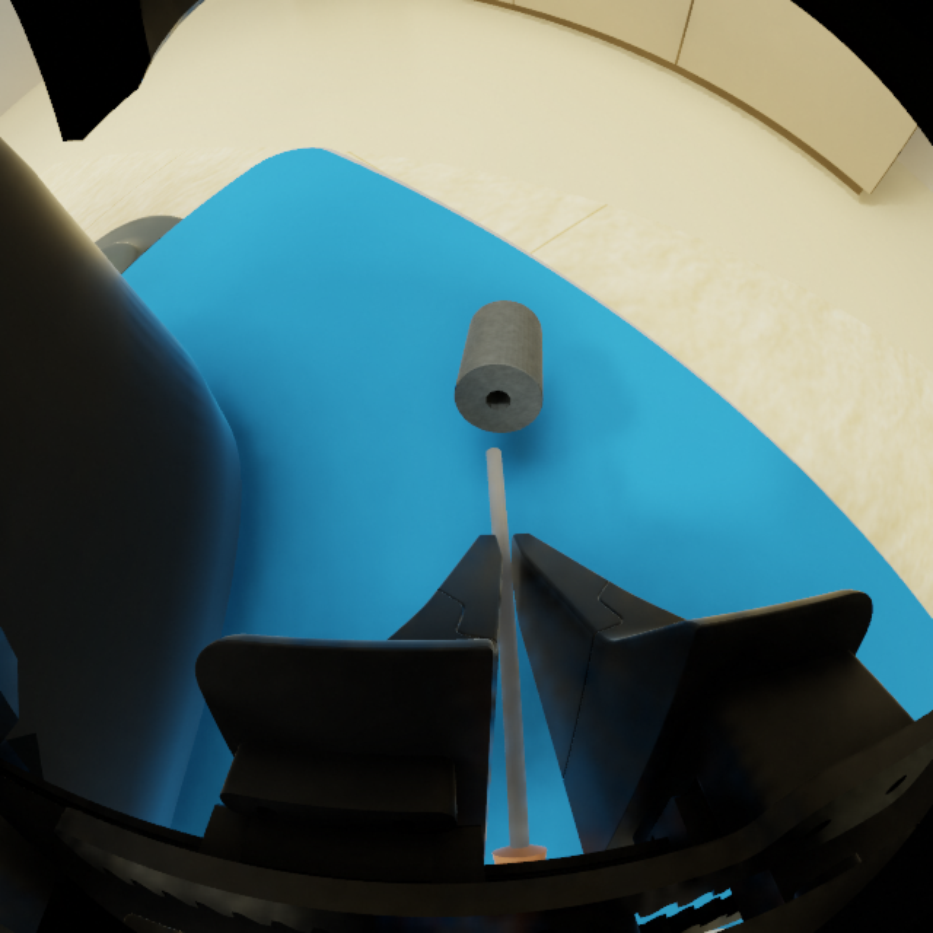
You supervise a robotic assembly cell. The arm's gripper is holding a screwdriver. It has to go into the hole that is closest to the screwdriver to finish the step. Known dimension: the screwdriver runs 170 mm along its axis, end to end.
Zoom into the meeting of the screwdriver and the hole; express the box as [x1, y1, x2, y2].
[390, 370, 590, 570]
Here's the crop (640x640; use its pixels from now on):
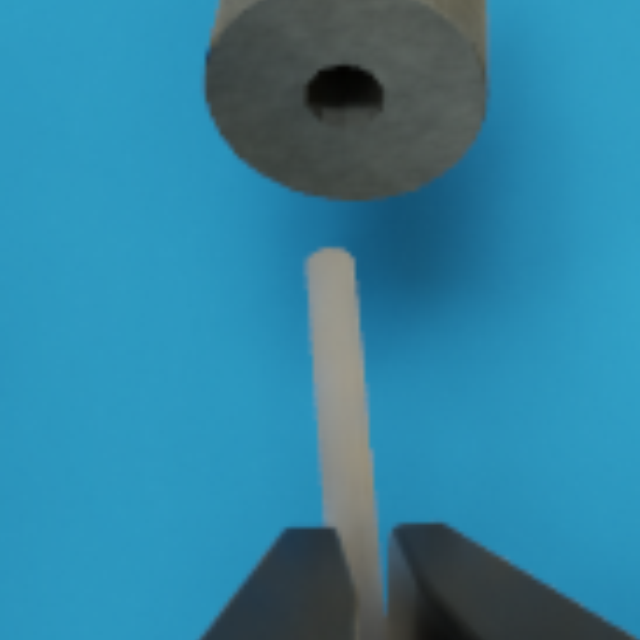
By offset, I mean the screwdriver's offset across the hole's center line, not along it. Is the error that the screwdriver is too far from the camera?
Yes
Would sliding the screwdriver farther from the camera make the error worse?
Yes
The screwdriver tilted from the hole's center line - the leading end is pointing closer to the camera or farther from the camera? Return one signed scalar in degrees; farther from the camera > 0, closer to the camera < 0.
-10
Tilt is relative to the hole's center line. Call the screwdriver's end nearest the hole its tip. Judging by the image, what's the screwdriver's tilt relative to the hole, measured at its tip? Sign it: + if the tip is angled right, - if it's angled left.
-9°
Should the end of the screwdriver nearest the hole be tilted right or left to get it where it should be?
right
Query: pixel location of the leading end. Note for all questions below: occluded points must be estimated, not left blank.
[329, 258]
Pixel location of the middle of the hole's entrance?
[344, 97]
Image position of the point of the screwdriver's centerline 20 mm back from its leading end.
[345, 459]
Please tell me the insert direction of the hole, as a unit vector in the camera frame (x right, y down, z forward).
[0.12, -0.73, 0.68]
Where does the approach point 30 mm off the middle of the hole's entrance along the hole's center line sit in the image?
[318, 328]
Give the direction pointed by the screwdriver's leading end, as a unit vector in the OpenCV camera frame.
[-0.04, -0.84, 0.54]
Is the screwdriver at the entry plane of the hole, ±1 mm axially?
no
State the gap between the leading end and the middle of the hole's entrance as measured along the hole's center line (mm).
17.6
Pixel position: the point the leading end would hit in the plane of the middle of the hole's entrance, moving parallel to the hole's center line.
[343, 131]
